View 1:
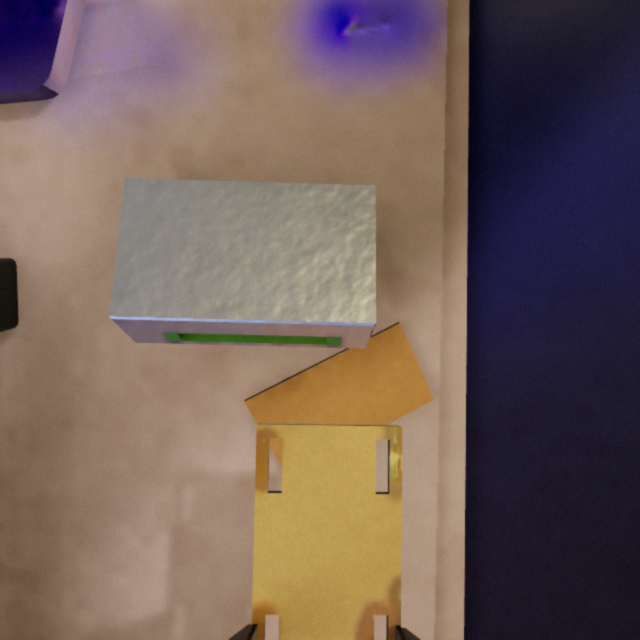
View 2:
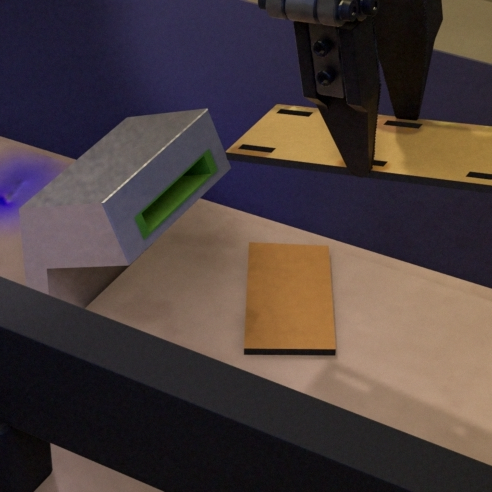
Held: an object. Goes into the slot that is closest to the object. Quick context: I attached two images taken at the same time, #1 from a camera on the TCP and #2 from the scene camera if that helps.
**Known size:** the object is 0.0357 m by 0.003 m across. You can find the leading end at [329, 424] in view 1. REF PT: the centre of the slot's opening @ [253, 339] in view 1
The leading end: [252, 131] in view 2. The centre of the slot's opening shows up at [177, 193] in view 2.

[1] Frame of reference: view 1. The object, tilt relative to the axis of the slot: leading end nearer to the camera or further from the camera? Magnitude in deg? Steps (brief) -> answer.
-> If it were straight, the object would be seen about 83° from end-on
It's seen about 95° from end-on
Its rear end leans 95 - 83 = 12° further from the camera, so its leading end points nearer to the camera
=> Nearer, 12°
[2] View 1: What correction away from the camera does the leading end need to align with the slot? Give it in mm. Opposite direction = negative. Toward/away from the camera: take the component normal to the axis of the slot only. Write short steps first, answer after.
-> View 1: leading end at [329, 424], slot at [253, 339]
View 2: leading end at [252, 131], slot at [177, 193]
Let g be the gap along the axis, d the offset away from view 1's camera, and s the offset to the right in view 1
s ≈ 20.4 mm
In view 1 it looks 20.3 mm out along the axis: 0.97 g + 0.25 d - 0.01 s = 20.3
In view 2 it looks -19.2 mm across the axis (down is positive): 0.9 d - 0.43 s = -19.2
Solving: g = 24.1 mm, d = -11.6 mm
=> 11.6
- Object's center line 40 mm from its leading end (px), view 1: [326, 591]
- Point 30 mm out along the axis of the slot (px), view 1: [247, 450]
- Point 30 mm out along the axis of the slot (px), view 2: [245, 188]
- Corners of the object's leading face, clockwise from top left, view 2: [224, 152], [277, 104], [278, 111], [226, 159]
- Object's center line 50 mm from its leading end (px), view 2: [382, 146]
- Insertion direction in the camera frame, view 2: [-0.79, 0.04, 0.61]
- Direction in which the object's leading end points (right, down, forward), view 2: [-0.85, -0.13, 0.51]
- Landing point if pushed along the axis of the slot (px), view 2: [197, 136]
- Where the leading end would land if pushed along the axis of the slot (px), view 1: [331, 330]
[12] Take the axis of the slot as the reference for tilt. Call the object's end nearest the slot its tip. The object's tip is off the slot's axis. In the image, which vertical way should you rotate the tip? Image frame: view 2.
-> Down
